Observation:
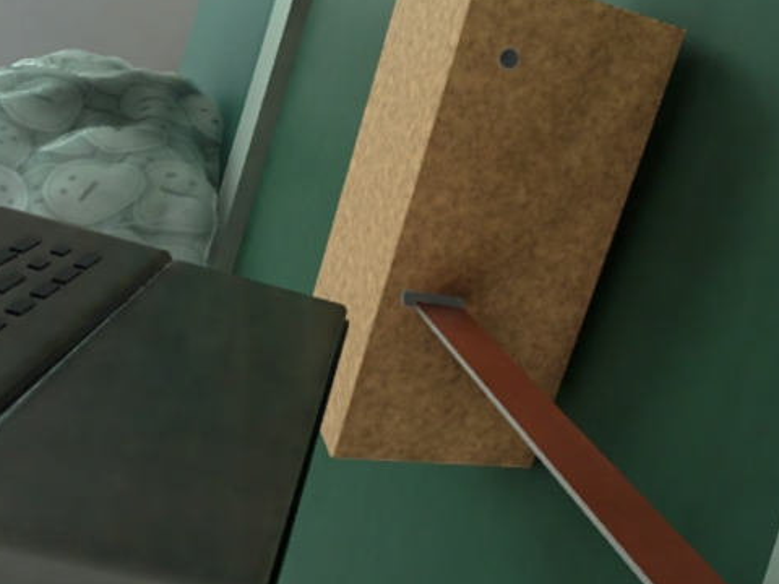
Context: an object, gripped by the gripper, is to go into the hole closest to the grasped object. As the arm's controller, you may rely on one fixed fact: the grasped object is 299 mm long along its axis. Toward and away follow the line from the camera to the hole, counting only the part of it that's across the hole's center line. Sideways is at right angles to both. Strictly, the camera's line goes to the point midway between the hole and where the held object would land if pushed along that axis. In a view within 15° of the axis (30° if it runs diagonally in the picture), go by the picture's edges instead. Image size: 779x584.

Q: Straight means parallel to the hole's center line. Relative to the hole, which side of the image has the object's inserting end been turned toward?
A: Left
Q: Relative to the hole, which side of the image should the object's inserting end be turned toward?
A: Right
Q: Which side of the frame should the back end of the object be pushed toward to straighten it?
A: Left
